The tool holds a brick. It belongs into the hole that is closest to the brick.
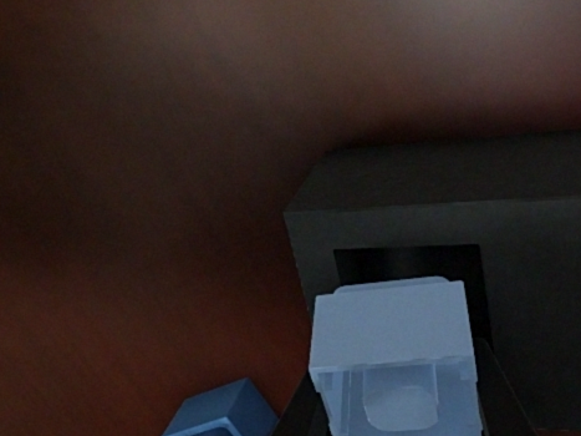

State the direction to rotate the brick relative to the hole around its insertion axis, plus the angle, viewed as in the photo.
counterclockwise, 2°
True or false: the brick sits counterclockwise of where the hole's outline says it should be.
False.
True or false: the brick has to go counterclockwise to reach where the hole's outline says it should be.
True.
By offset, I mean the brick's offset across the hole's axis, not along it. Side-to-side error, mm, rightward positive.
-3.0 mm
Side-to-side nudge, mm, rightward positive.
3.0 mm
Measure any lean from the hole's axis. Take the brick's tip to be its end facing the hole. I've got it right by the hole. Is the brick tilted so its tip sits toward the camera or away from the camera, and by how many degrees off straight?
Tip toward the camera, 9°
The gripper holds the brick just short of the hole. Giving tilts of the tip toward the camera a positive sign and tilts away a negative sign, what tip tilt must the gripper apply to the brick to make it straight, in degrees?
-9°
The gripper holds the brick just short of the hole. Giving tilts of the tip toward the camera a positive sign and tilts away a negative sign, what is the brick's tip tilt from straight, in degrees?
+9°
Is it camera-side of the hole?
No.
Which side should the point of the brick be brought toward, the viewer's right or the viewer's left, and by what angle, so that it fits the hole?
The viewer's right, 13°
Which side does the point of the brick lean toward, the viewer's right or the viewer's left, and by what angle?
The viewer's left, 13°
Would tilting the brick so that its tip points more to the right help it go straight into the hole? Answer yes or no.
yes
